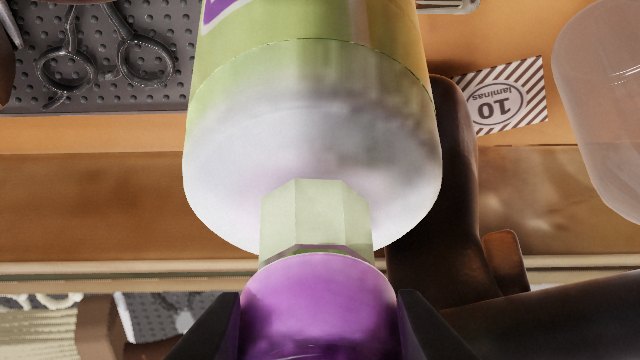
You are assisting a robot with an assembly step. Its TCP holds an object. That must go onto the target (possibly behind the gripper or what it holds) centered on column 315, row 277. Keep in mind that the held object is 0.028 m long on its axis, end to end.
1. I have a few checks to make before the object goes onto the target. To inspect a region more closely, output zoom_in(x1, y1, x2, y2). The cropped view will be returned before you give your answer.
zoom_in(180, 100, 440, 360)
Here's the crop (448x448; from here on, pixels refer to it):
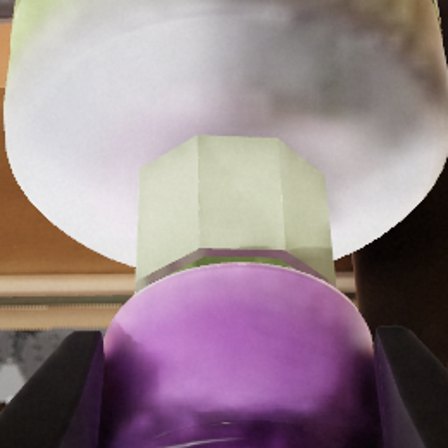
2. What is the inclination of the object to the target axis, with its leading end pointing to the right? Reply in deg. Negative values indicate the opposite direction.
0
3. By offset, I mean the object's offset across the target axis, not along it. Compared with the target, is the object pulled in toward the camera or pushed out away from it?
Pulled in
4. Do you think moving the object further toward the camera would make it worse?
Yes
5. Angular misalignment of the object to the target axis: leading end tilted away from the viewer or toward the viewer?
away
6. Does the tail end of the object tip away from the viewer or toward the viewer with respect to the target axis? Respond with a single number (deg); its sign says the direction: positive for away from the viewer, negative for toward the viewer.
-7
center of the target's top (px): (233, 305)
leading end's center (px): (237, 347)
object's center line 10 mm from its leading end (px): (239, 430)
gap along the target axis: 6.0 mm
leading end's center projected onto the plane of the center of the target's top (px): (235, 297)
